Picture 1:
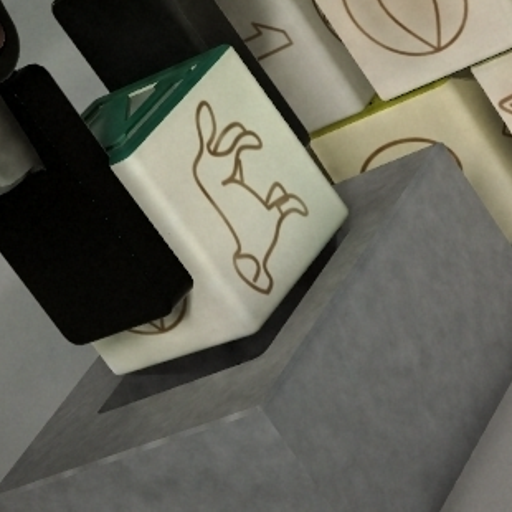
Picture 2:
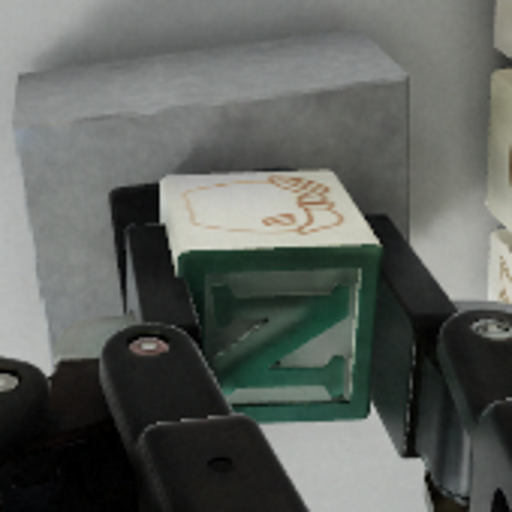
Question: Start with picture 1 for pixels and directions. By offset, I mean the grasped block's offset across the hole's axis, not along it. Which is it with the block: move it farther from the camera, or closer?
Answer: Move it closer to the camera, 5.6 mm.

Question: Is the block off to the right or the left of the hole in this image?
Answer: The right

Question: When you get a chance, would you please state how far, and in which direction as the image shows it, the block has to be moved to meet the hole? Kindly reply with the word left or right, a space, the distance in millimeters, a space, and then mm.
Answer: left 3.2 mm

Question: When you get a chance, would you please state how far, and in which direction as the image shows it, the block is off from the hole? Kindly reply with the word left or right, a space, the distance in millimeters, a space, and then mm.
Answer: right 3.2 mm
